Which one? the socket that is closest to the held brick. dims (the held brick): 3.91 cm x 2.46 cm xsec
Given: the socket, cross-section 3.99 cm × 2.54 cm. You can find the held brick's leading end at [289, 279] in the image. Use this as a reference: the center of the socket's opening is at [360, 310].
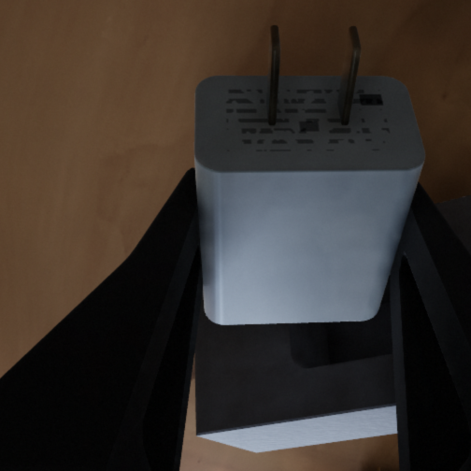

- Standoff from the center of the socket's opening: 25.8 mm
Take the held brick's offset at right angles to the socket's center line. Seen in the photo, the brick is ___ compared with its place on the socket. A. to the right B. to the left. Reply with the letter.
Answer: B
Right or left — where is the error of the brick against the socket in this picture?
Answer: Left
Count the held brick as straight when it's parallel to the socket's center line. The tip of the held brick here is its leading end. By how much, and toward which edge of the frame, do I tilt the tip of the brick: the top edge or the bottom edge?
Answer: 15° toward the top edge
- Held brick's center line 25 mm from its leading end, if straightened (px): [242, 237]
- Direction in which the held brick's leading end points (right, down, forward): [-0.06, 0.60, 0.80]
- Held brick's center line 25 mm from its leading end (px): [297, 206]
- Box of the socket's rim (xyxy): [285, 248, 446, 371]
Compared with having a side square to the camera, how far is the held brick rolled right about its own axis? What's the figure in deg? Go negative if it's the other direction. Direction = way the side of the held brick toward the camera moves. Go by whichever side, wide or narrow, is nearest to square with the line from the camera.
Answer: 9
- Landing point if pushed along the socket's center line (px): [326, 312]
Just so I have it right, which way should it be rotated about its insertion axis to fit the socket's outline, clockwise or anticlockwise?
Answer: Clockwise
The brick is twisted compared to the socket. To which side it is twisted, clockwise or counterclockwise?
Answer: Counterclockwise
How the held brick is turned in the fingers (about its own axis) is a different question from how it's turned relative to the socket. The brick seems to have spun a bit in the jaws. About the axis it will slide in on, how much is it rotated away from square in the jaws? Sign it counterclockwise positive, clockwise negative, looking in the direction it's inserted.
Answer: 5°
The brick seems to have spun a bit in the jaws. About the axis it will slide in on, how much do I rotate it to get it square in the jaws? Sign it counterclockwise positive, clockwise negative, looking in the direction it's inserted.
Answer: -5°
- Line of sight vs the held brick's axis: 36°
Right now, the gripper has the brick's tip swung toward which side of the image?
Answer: Left
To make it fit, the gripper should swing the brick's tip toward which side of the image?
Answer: Right
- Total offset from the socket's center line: 9.2 mm
